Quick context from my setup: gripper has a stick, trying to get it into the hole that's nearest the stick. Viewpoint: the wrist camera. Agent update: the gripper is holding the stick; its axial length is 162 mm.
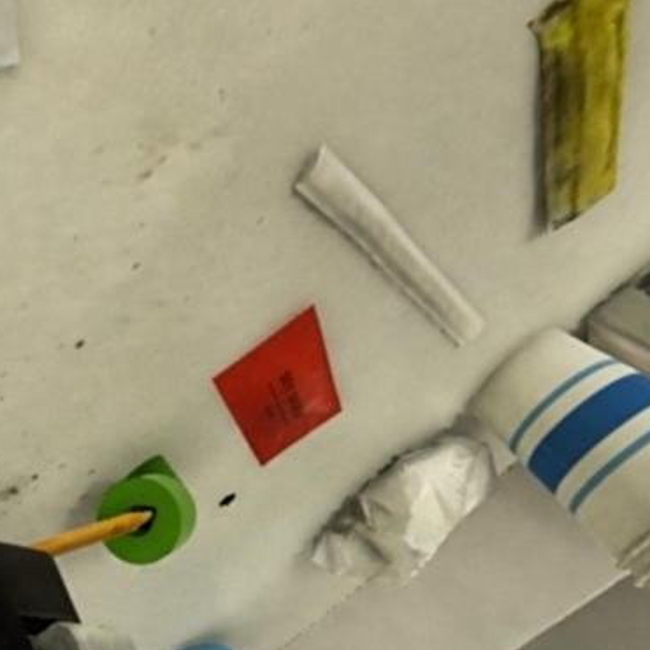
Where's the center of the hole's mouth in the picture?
[137, 521]
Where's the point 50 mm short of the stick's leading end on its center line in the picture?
[66, 543]
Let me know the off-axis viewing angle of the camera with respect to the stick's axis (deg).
27°
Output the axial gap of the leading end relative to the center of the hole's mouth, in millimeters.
10.7 mm
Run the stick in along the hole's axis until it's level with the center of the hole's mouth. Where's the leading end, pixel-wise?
[149, 515]
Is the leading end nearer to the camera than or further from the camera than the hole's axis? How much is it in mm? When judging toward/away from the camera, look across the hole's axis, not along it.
nearer, 5.1 mm
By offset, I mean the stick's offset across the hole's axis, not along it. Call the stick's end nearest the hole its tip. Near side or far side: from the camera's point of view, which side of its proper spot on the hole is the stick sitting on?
Near side
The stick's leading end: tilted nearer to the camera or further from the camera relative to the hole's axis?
nearer
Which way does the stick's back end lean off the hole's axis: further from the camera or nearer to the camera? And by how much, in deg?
further, 10°
